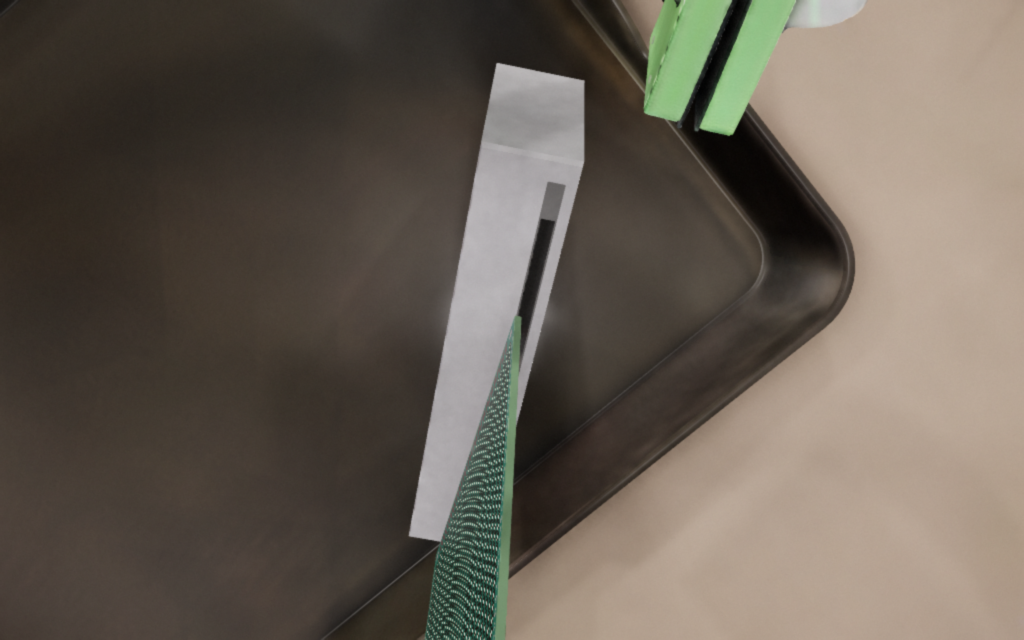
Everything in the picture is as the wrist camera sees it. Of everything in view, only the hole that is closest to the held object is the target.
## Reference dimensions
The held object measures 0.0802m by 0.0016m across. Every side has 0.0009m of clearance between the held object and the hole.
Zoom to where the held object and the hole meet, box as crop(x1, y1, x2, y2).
crop(250, 10, 880, 640)
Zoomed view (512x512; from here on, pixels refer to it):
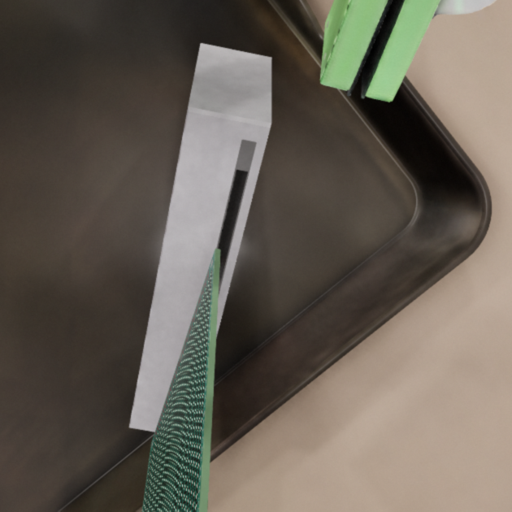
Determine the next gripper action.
Swing the held object's tail end 3.5° to the far side, pivoting on its leading end. Twist it 4.6° counterclockwise, as seen from its tail end. Shift the held object 7.5 mm right and 13.0 mm to the near side. Then push it straight in.
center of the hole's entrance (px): (215, 279)
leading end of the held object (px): (183, 354)
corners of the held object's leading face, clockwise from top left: (215, 247), (220, 249), (155, 444), (151, 443)
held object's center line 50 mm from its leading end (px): (169, 482)
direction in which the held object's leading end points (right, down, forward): [0.04, -0.54, 0.84]
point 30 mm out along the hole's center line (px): (209, 343)
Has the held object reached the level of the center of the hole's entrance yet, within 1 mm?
no
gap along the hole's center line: 22.1 mm
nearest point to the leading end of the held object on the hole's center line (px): (211, 325)
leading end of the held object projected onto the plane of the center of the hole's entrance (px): (189, 308)
